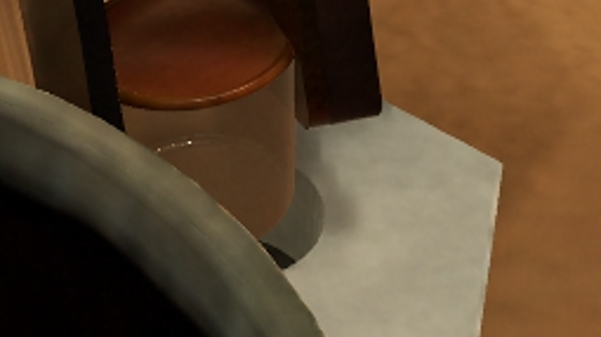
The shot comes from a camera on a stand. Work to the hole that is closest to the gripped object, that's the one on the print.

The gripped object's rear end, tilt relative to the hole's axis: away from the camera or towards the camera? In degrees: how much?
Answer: away, 1 deg

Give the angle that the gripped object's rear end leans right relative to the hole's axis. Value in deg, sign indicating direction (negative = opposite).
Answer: -6

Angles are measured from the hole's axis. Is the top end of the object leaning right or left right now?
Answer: Left

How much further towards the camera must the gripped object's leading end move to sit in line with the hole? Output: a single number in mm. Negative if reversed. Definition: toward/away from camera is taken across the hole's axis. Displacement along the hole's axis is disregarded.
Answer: -1

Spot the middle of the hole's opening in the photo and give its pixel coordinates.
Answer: [221, 210]

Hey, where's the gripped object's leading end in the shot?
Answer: [199, 198]

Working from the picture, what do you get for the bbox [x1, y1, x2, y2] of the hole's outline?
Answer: [117, 146, 324, 281]

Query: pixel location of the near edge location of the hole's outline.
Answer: [218, 282]

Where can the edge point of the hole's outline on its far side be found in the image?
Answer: [223, 145]

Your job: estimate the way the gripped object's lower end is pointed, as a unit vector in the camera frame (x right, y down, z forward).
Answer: [0.11, 0.83, 0.55]

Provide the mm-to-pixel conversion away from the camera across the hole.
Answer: 6.8

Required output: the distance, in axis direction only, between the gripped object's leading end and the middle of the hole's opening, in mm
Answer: 2 mm
